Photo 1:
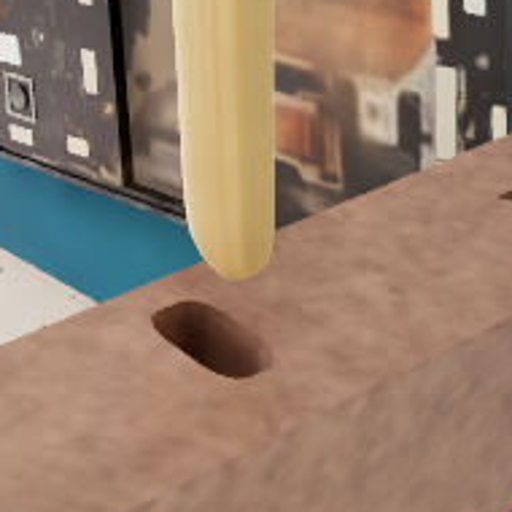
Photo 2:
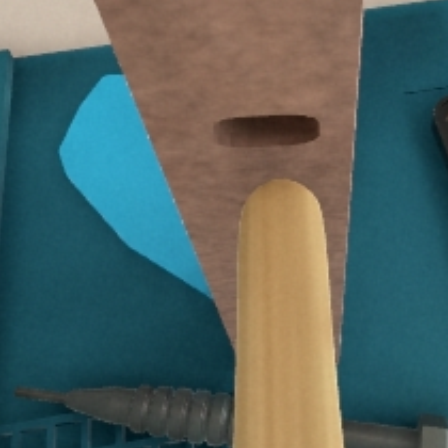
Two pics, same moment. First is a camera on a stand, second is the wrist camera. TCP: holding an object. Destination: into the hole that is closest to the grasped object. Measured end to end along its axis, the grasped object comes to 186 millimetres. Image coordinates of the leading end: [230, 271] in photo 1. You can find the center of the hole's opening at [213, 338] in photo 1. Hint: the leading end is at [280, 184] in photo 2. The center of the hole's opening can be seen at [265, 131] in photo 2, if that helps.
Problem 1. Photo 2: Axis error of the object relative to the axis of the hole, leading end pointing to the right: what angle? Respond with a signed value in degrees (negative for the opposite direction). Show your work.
Leading end at [280, 184]
20 mm back along its center line: [285, 345]
If it were straight, that would be at [284, 353]
The difference has a component of 0.5 px to the right
At about 9.42 px/mm, that's 0.5 / 9.42 = 0.1 mm
Its tail end leans asin(0.1 / 20) = 0° that way
So: 0
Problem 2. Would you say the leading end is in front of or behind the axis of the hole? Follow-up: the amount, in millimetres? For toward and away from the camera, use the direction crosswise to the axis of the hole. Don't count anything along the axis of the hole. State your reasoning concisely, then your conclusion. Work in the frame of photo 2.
Photo 2: leading end at [280, 184], hole at [265, 131]
Photo 1: leading end at [230, 271], hole at [213, 338]
Let g be the gap along the axis, d the offset away from photo 2's camera, and s the offset to the right in photo 2
s ≈ 1.6 mm
In photo 2 it looks 6.5 mm out along the axis: 0.87 g + 0.49 d - 0.01 s = 6.5
In photo 1 it looks 1.1 mm across the axis (right is positive): 0.73 d - 0.68 s = 1.1
Solving: g = 5.8 mm, d = 3.0 mm
So: 3.0 mm behind
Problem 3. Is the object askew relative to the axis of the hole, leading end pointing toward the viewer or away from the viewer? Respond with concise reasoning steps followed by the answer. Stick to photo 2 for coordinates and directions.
If it were straight, the object would be seen about 65° from end-on
It's seen about 57° from end-on
Its tail end leans 65 - 57 = 8° toward the viewer, so its leading end points away from the viewer
So: away
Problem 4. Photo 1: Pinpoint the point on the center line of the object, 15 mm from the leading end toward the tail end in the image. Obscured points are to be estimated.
[226, 142]
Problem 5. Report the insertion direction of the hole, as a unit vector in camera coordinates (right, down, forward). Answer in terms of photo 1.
[-0.03, 0.88, 0.48]
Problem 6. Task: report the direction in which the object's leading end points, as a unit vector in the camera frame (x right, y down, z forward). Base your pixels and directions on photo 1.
[0.08, 0.83, 0.55]
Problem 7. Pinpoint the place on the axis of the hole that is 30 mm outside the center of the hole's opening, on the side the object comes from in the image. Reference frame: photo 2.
[269, 391]
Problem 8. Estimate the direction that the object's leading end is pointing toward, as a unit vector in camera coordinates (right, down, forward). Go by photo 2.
[-0.07, -0.73, 0.68]
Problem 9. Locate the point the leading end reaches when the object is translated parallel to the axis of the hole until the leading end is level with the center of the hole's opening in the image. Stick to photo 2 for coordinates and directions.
[279, 142]
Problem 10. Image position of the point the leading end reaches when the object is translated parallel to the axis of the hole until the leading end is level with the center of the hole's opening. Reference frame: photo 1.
[225, 320]
